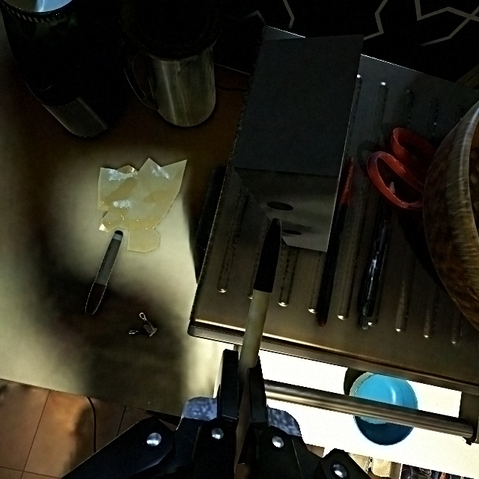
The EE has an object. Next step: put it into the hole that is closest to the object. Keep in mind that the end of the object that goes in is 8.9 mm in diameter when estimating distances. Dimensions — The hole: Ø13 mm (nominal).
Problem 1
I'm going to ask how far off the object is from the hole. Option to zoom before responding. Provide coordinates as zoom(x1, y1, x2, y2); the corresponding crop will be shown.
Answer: zoom(210, 190, 330, 310)
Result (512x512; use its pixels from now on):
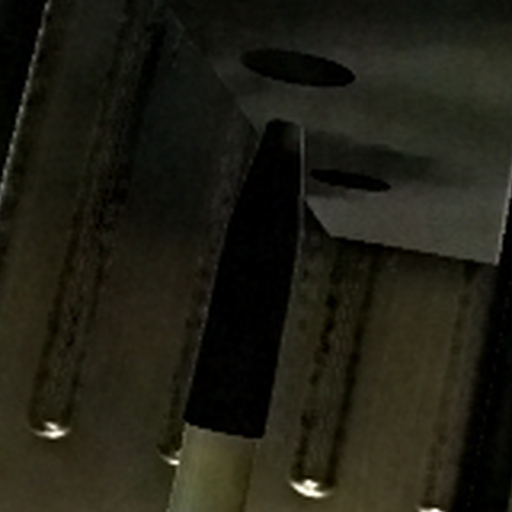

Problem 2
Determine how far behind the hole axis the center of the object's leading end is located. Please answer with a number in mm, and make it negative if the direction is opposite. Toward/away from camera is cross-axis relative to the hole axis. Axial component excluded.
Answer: -1.7

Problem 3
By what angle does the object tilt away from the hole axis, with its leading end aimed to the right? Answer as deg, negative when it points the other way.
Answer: 0

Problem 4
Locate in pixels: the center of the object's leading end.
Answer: [285, 123]

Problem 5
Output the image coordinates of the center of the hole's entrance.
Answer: [296, 68]

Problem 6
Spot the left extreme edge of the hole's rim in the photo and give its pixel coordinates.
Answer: [238, 58]

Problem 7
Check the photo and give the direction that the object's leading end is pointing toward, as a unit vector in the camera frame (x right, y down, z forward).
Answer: [0.21, -0.97, 0.10]

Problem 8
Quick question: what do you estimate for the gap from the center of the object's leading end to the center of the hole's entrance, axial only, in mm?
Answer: 6.7 mm

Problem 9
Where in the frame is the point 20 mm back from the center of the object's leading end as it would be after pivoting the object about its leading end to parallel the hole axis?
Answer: [249, 301]

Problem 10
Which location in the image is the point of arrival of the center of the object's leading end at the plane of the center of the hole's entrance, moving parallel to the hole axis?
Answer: [297, 64]
